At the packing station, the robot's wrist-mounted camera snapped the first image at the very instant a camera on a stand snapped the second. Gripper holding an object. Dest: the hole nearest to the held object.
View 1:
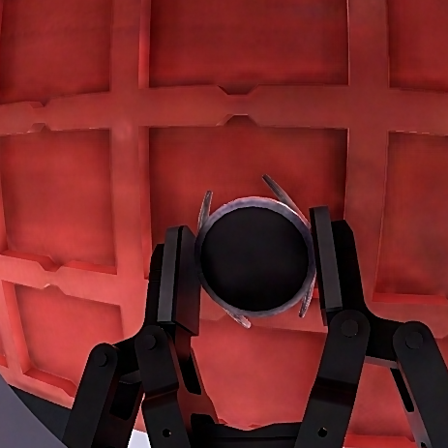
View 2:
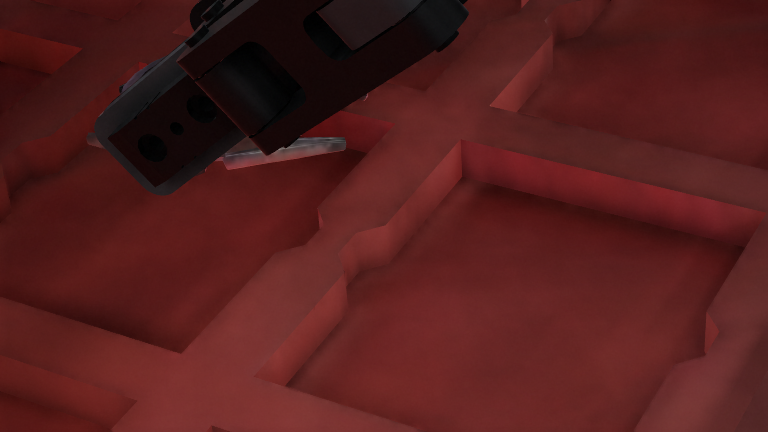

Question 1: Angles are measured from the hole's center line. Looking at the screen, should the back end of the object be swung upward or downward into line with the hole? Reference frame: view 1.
downward
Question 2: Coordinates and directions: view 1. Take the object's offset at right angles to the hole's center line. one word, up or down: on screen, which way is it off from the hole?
down
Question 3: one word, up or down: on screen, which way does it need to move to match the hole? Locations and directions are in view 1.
up
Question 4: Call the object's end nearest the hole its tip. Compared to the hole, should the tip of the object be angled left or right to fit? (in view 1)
Right.
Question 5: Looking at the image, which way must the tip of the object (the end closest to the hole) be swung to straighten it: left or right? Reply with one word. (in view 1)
right
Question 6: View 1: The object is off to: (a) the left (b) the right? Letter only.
b
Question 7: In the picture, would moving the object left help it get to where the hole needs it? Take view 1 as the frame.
Yes
